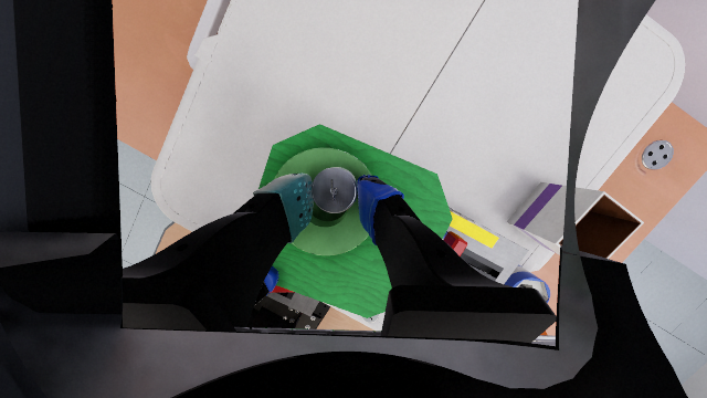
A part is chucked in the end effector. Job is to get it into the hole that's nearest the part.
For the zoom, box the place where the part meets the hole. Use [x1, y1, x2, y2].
[270, 90, 440, 260]
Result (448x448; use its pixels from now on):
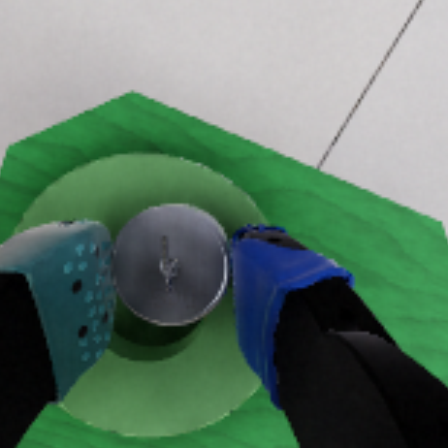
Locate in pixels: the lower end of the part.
(177, 258)
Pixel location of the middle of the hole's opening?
(144, 302)
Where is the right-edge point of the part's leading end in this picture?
(232, 258)
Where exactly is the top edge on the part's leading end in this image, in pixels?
(176, 203)
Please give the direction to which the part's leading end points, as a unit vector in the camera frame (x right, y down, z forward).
[0.03, -0.17, 0.98]
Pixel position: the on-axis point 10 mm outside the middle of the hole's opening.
(138, 312)
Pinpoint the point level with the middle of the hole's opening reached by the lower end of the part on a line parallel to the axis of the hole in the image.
(178, 256)
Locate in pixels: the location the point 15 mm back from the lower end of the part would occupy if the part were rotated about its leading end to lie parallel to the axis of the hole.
(170, 269)
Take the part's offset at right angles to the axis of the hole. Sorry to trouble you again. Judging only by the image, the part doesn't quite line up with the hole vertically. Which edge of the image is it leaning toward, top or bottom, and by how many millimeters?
Top, 10.7 mm
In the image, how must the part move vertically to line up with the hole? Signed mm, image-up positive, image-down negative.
-10.7 mm
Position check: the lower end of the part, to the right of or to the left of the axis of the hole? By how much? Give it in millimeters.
7.9 mm right
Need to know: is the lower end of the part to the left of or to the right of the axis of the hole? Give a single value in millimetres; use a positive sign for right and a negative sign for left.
7.9
